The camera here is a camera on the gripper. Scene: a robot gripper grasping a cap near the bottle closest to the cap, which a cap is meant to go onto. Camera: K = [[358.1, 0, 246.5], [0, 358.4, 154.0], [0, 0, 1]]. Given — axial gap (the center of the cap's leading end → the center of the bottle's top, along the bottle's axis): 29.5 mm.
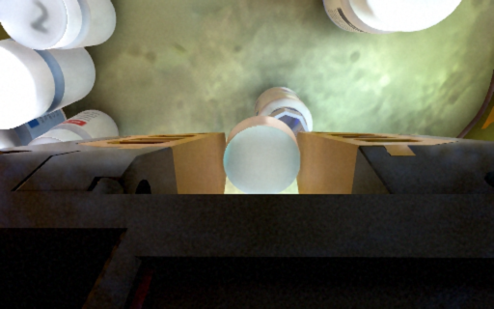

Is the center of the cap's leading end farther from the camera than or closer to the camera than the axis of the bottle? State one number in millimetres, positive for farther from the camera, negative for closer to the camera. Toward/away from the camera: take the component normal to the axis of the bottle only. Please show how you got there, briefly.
Leading end at x=261, y=149, bottle at x=286, y=133
Gap along the axis ≈ 29.5 mm
Pushed straight on, it lands at x=258, y=126
Its miss has a component of 14.1 px closer to the camera
Scale that way ≈ 2.33 px/mm
Offset = 14.1 / 2.33 = 6.1 mm
Final answer: -6.1
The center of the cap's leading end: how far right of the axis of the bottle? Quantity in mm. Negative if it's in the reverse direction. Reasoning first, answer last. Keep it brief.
Leading end at x=261, y=149, bottle at x=286, y=133
Gap along the axis ≈ 29.5 mm
Pushed straight on, it lands at x=258, y=126
Its miss has a component of 25.4 px left
Scale that way ≈ 2.43 px/mm
Offset = 25.4 / 2.43 = 10.5 mm
Final answer: -10.5
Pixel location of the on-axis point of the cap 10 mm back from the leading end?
x=261, y=161
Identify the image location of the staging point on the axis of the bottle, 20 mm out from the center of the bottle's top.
x=292, y=149
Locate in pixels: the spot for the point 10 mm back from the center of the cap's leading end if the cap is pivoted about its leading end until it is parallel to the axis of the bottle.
x=262, y=160
